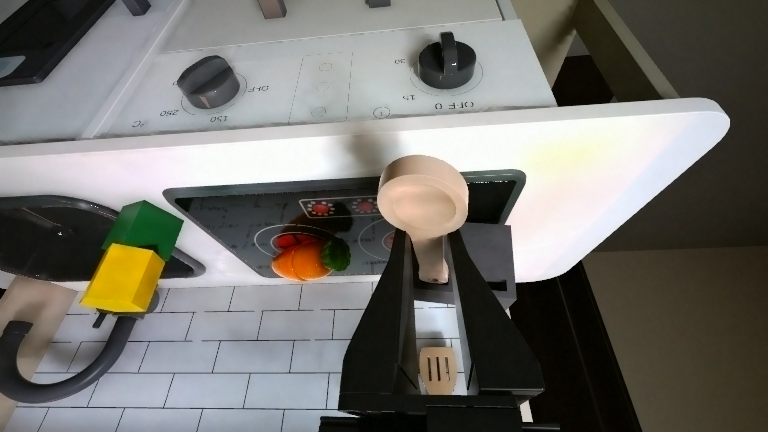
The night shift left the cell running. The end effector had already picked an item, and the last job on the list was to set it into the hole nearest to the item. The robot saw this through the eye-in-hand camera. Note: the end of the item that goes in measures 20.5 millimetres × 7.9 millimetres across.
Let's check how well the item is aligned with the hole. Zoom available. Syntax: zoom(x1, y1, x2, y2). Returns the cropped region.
zoom(390, 210, 490, 310)
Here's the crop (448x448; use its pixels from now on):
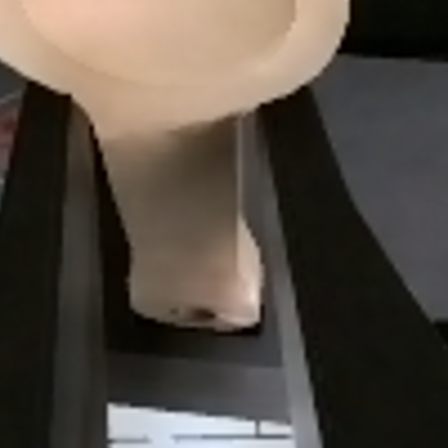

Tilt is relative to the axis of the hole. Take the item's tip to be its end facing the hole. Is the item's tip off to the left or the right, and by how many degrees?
The right, 4°

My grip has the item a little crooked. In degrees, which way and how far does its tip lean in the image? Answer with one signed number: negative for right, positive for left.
-4°

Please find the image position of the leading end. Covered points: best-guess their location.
(198, 304)

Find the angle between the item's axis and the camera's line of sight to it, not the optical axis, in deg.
14 degrees

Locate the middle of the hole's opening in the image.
(197, 305)

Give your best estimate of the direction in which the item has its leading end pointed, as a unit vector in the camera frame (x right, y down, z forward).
[0.18, 0.43, 0.89]

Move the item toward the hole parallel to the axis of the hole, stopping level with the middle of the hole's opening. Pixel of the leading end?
(198, 306)

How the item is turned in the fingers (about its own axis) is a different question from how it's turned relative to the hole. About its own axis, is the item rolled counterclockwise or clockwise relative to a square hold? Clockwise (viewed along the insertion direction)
clockwise

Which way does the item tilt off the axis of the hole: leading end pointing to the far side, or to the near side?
far side
